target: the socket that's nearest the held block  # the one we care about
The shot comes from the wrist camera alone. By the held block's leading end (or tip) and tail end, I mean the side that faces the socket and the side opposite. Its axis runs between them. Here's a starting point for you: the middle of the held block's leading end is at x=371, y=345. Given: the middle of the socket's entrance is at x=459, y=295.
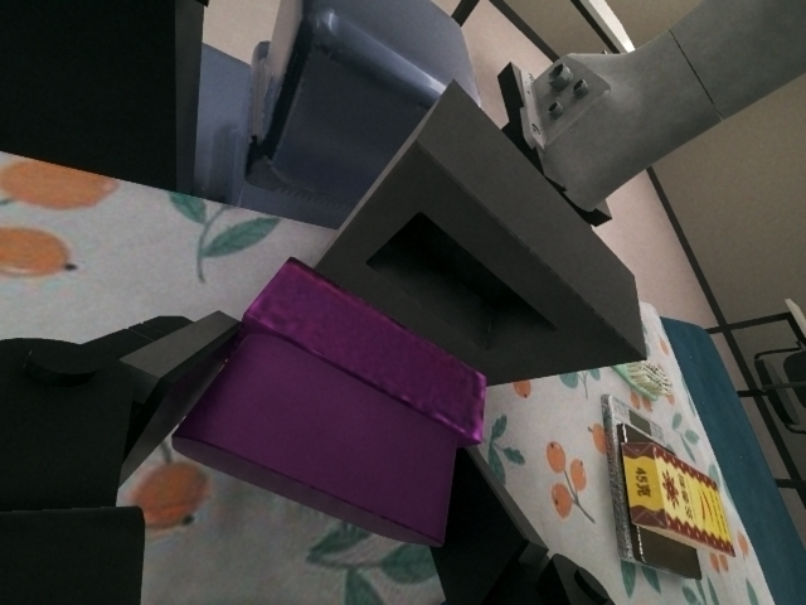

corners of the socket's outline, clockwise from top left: x=364, y=263, x=420, y=210, x=559, y=329, x=485, y=351
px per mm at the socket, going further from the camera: 1.7
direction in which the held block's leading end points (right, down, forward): [0.25, -0.71, 0.66]
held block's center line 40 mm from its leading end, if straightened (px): x=307, y=492
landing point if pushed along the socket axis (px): x=406, y=266
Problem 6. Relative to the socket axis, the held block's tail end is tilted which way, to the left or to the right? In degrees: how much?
right, 3 deg
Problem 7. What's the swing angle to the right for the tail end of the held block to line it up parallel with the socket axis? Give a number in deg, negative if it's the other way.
-3
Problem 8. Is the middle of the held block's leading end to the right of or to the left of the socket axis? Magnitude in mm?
left, 22 mm
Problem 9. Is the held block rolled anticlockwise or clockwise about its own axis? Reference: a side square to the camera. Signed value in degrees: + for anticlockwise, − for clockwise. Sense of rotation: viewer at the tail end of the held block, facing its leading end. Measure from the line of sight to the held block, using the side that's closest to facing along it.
-17
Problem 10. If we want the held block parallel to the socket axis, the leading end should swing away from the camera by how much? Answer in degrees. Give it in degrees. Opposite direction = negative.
-7
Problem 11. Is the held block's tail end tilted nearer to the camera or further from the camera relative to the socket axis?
nearer
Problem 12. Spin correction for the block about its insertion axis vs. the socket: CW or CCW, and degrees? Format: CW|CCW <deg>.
CW 4
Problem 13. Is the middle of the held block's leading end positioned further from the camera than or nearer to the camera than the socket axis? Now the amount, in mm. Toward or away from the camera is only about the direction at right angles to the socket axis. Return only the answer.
nearer, 6 mm
